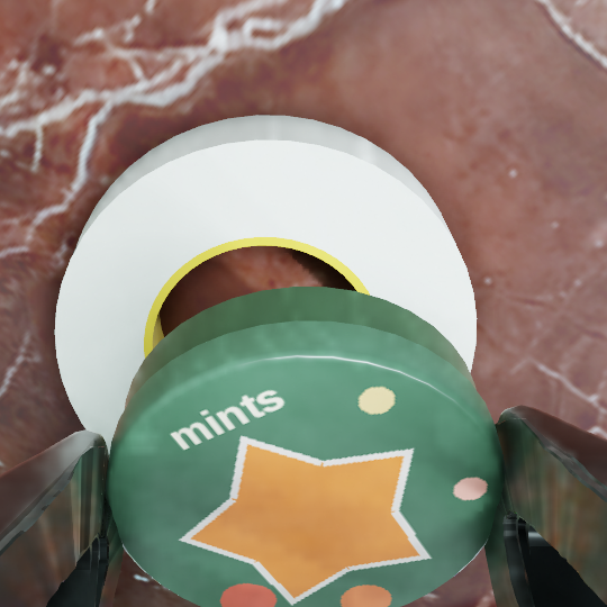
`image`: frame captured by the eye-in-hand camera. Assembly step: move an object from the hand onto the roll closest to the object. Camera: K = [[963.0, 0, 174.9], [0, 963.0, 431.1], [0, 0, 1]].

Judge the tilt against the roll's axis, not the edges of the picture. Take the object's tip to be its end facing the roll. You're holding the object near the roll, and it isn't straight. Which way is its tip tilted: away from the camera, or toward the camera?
toward
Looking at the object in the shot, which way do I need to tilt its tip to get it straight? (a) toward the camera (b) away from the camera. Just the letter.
b
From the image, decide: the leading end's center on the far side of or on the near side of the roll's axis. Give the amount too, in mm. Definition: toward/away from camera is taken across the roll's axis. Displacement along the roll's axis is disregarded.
Near side, 9 mm
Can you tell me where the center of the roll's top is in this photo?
(262, 350)
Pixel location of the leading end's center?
(297, 427)
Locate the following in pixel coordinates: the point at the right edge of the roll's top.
(477, 339)
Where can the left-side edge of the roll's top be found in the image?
(56, 360)
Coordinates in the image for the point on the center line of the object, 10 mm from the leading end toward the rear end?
(300, 481)
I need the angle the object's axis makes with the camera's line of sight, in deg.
43°
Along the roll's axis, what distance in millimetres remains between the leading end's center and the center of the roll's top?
40 mm
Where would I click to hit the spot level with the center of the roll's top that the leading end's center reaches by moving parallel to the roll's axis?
(288, 301)
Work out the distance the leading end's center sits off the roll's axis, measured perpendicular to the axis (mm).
10 mm
